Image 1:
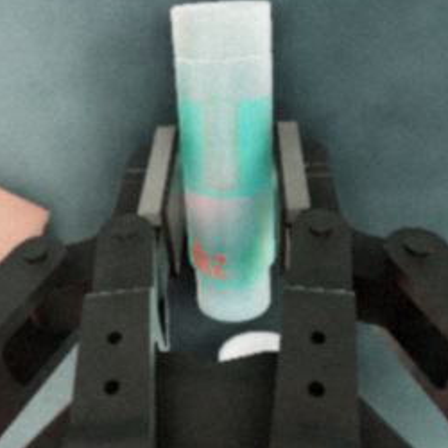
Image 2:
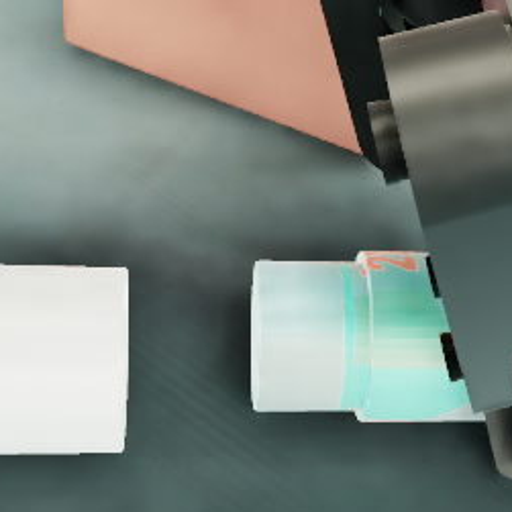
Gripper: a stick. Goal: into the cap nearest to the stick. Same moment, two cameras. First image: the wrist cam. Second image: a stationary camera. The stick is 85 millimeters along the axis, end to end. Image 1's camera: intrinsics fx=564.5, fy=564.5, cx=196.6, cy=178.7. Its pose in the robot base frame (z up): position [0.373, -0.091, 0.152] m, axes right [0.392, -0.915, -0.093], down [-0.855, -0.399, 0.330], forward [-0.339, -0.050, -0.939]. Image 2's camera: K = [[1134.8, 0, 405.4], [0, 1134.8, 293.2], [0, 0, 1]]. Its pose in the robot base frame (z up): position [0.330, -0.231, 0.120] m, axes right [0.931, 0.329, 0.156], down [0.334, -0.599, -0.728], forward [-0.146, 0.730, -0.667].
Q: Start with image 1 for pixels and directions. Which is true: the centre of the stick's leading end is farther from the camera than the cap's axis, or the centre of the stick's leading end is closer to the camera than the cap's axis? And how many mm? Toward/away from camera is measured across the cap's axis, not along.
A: farther, 2 mm

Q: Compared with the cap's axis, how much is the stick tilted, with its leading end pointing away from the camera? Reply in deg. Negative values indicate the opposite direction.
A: 1.4

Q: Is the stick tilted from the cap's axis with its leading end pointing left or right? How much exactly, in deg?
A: left, 0.7 degrees
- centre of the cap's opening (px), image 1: (258, 354)
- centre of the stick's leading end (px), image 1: (234, 301)
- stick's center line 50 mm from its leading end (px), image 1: (226, 140)
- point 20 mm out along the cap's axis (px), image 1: (256, 297)
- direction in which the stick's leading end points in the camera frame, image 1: [0.06, 0.94, 0.35]
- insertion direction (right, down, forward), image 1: [0.07, 0.94, 0.32]
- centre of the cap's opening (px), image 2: (124, 359)
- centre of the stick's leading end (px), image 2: (254, 335)
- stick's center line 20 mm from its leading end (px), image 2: (393, 336)
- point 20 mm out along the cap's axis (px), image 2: (275, 361)
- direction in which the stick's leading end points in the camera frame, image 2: [-0.98, -0.01, -0.18]
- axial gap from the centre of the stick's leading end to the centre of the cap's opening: 18 mm
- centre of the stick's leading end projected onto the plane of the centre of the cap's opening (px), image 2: (127, 333)
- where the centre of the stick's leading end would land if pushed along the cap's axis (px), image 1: (237, 350)

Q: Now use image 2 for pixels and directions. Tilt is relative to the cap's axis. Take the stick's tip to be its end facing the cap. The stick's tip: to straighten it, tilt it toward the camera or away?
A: Toward, by 1.6°.
